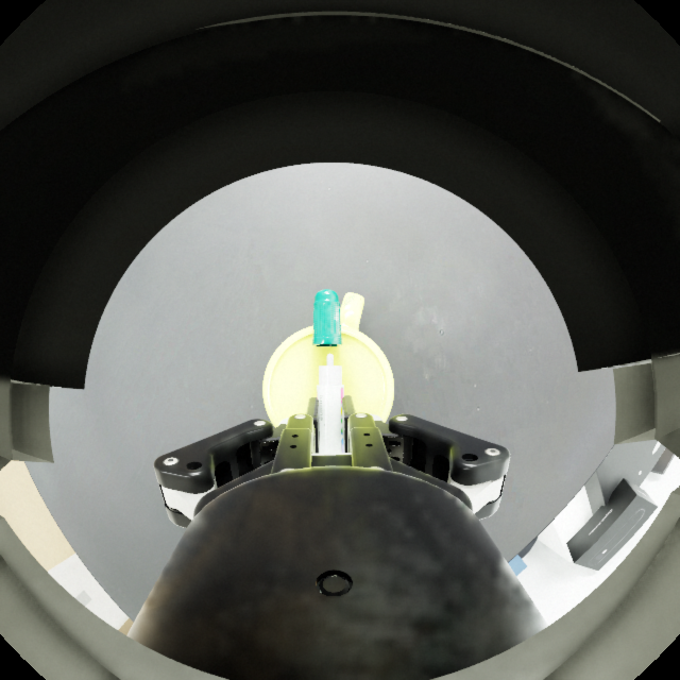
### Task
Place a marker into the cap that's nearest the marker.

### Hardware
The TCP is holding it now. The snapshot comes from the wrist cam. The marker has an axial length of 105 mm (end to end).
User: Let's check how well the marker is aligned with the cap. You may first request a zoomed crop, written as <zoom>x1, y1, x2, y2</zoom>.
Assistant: <zoom>250, 300, 390, 440</zoom>
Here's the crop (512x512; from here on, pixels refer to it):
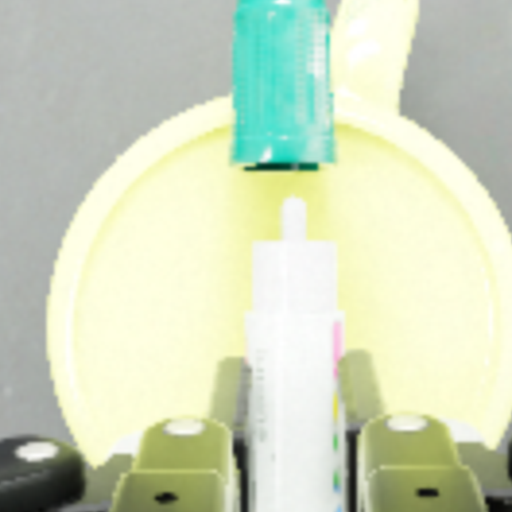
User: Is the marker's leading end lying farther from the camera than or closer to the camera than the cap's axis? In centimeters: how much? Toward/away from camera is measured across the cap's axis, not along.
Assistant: Unclear from this view: probably between 1.5 cm closer and 1.3 cm farther. I'd look again from closer, or from another side.
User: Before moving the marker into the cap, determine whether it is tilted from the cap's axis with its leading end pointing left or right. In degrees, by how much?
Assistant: 0 degrees
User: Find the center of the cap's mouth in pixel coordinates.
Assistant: [283, 167]
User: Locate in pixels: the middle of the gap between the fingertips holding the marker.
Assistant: [295, 408]
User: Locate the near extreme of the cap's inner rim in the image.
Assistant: [283, 163]
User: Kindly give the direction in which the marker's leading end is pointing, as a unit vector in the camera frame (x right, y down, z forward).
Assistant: [-0.02, -0.99, 0.11]
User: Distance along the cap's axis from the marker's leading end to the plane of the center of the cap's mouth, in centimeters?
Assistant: 0.5 cm
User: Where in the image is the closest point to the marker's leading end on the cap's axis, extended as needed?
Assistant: [283, 197]
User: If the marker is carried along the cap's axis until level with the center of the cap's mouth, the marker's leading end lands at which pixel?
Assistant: [293, 166]
